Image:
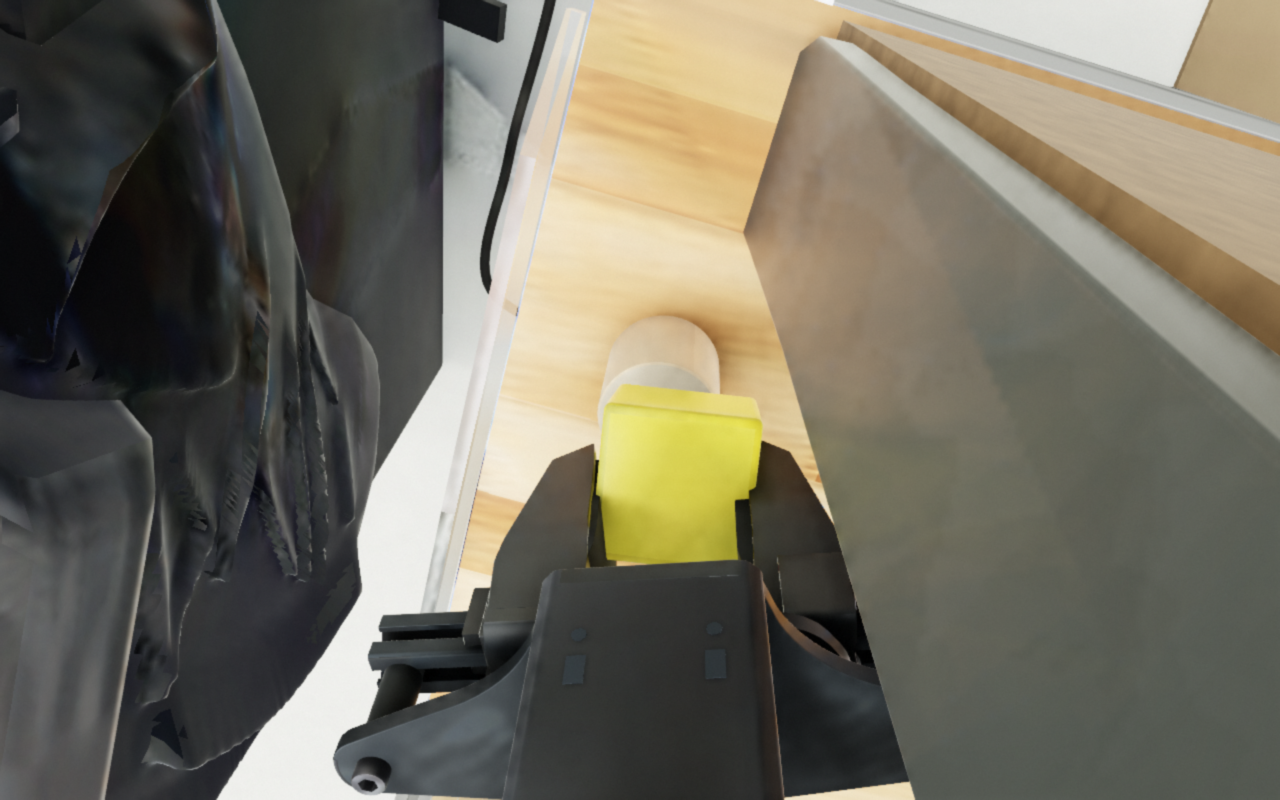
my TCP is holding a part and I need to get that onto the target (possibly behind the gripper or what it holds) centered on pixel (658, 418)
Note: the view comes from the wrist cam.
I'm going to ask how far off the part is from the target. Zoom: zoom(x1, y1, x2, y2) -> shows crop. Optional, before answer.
zoom(530, 280, 880, 630)
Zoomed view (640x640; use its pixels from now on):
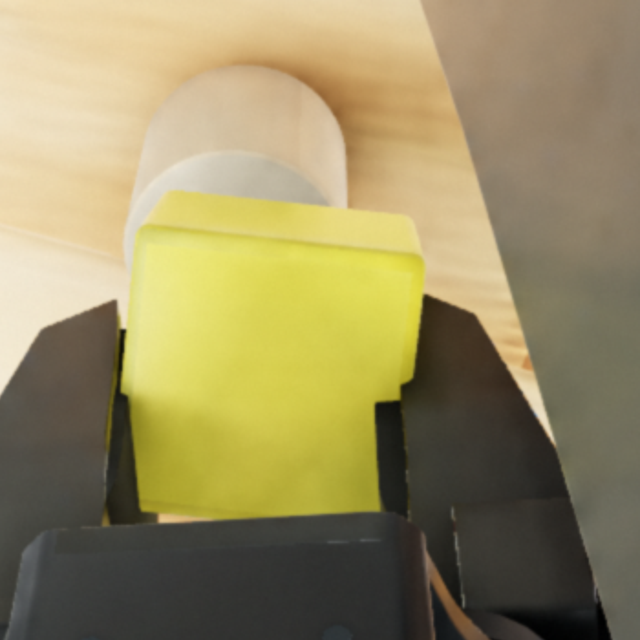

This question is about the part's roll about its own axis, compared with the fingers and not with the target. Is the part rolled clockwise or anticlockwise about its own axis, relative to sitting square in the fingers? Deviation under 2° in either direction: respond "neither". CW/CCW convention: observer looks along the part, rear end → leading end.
clockwise

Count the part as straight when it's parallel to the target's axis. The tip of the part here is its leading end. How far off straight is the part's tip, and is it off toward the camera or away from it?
18°, away from the camera

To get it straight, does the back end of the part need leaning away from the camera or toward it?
Away from the camera

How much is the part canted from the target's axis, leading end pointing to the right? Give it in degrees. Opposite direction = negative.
2

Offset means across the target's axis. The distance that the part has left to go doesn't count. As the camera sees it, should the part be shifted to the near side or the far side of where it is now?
the far side

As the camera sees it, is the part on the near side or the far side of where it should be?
the near side
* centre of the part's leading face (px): [275, 326]
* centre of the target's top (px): [235, 254]
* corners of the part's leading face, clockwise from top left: [163, 186], [415, 214], [385, 464], [139, 435]
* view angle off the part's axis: 13°
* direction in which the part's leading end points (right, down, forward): [0.08, -0.15, 0.98]
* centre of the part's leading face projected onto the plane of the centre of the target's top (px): [279, 245]
